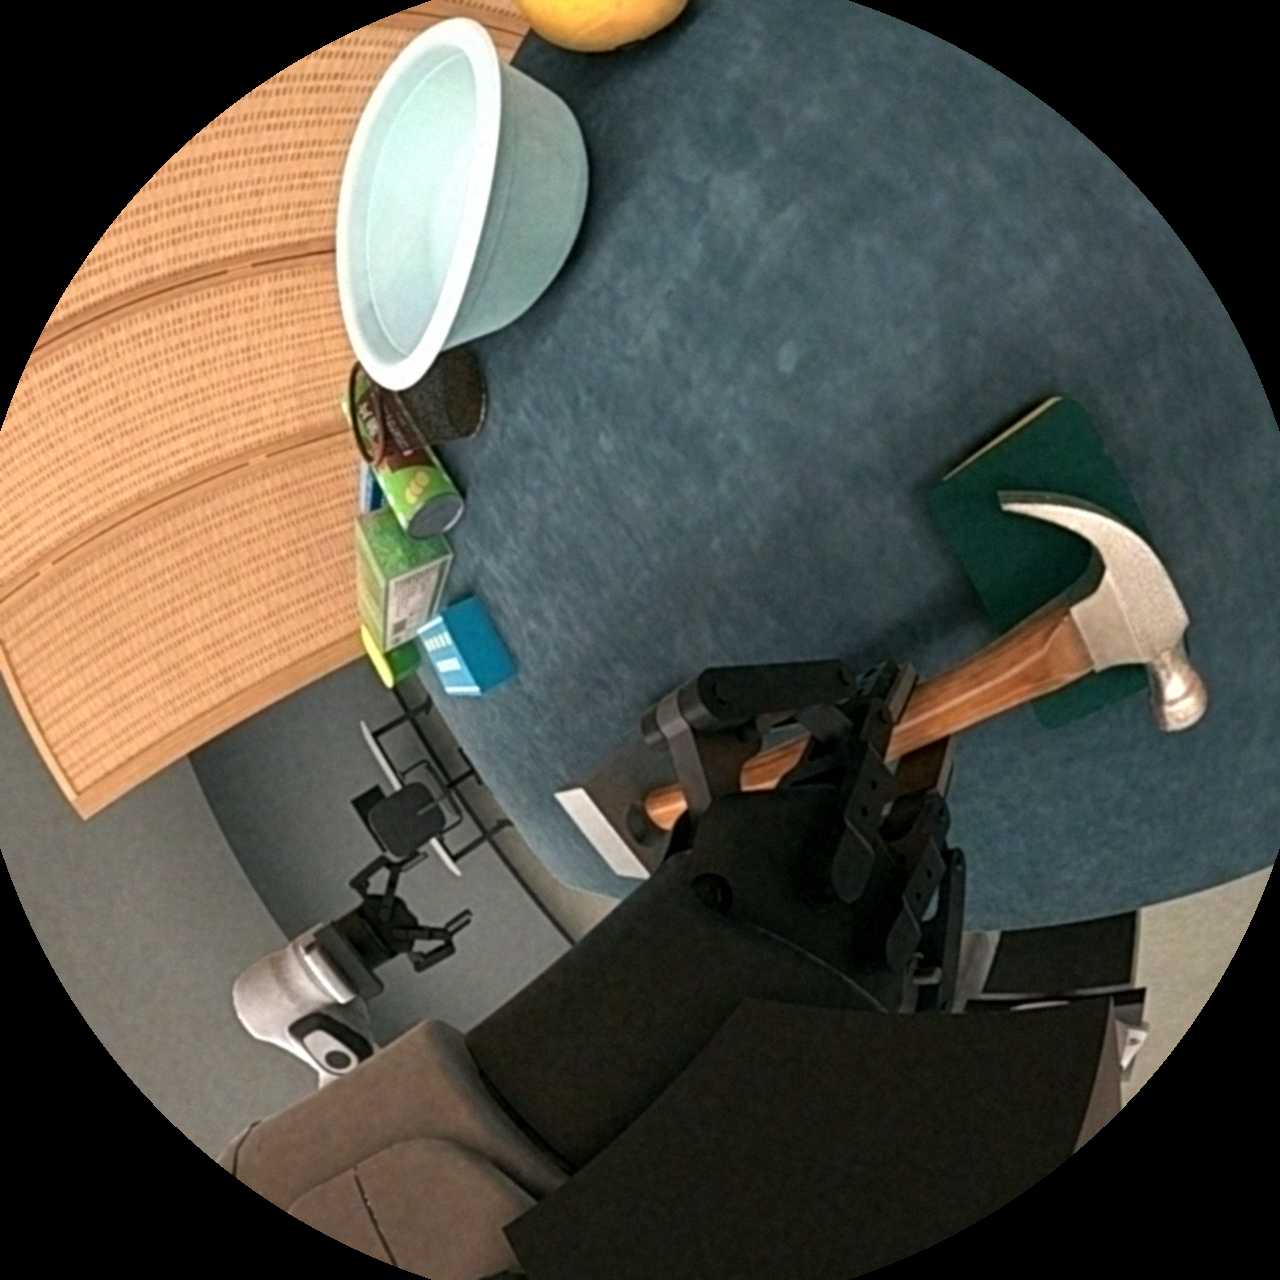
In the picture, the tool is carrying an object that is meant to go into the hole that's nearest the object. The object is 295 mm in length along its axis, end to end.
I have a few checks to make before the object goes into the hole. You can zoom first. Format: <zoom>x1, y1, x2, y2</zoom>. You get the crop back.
<zoom>590, 730, 720, 860</zoom>
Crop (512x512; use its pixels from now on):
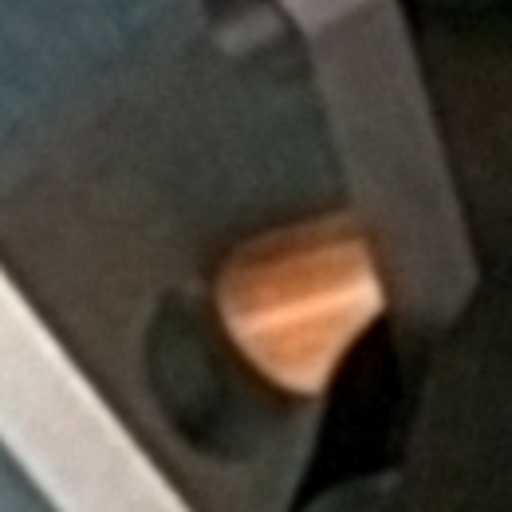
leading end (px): (278, 316)
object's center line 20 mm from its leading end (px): (342, 297)
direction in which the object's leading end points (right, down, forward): [-0.47, 0.45, 0.76]
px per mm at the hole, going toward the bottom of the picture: 5.9
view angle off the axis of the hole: 30°
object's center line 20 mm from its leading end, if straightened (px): (345, 309)
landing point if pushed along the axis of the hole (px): (267, 318)
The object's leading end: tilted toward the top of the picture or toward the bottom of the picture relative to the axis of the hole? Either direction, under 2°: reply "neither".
down
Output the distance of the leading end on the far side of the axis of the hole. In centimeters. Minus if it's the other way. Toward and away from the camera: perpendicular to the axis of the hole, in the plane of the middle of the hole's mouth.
1.08
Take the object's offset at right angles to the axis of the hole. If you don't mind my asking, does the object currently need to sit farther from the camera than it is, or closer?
closer
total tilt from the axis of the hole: 6°
